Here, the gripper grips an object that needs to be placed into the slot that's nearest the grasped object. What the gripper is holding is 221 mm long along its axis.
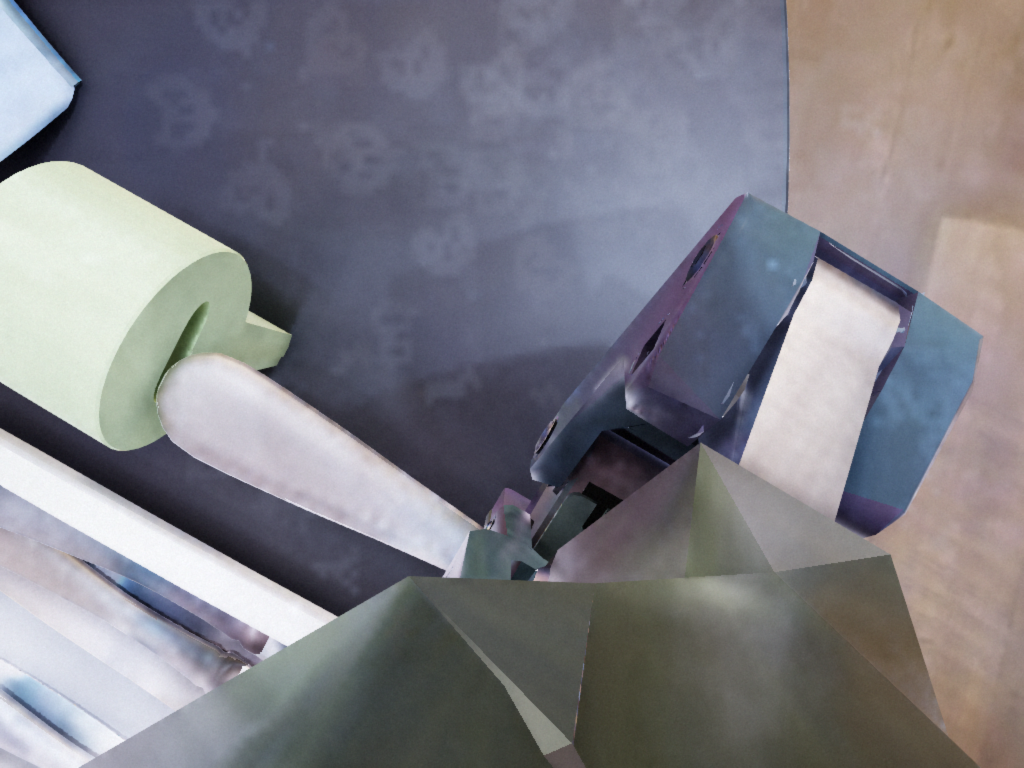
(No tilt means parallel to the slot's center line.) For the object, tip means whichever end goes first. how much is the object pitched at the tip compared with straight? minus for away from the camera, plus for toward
+9°
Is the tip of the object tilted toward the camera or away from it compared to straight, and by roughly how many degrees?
Toward the camera, 9°
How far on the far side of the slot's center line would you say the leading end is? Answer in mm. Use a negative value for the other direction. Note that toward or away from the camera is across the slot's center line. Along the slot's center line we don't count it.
-5
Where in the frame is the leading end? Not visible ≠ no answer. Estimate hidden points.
[163, 378]
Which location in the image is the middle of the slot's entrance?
[181, 352]
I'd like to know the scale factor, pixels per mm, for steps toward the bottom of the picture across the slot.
5.0
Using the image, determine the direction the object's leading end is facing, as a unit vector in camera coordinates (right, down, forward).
[-0.87, -0.50, -0.04]
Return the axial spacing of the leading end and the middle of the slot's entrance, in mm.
2 mm
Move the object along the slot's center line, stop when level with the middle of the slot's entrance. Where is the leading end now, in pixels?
[154, 373]
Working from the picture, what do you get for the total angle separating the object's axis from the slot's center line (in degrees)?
9°
